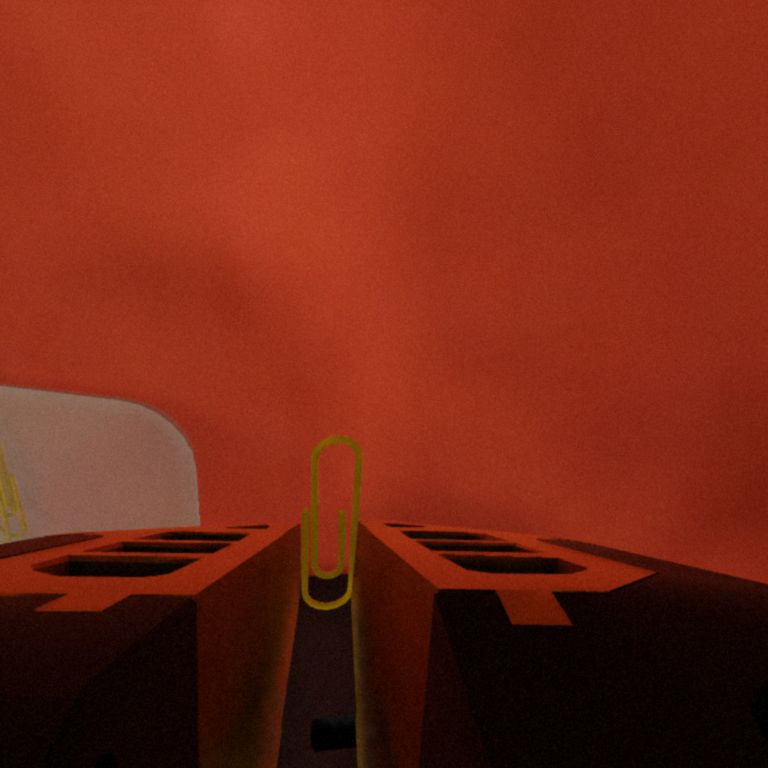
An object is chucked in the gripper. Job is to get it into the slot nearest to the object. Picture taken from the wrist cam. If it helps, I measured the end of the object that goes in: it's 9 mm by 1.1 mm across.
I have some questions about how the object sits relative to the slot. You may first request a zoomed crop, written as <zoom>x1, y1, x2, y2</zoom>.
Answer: <zoom>60, 308, 520, 768</zoom>
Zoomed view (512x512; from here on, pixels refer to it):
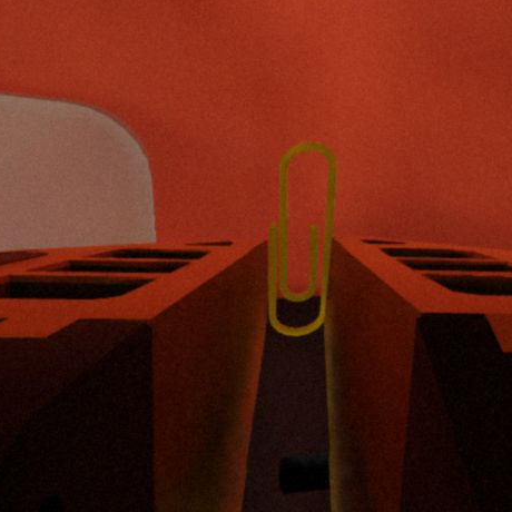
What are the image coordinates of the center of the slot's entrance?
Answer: (318, 471)
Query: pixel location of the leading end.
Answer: (297, 334)
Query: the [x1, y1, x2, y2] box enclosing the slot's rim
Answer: [277, 449, 360, 494]
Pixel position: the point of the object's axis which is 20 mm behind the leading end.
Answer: (300, 232)
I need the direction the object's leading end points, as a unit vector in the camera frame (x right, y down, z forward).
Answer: [-0.06, 0.90, 0.44]
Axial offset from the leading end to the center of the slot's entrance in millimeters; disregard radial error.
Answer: 34.4 mm
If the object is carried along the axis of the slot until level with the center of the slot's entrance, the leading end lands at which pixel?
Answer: (291, 468)
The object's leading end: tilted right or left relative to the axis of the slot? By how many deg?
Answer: Right, 1°
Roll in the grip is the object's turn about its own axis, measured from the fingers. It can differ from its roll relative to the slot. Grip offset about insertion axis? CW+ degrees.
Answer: -6°
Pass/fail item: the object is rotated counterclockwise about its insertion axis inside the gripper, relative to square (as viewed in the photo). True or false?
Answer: True
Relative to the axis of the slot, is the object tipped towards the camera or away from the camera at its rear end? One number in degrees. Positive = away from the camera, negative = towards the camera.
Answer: 1
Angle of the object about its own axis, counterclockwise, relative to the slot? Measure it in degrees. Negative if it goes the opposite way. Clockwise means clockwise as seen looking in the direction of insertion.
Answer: -1
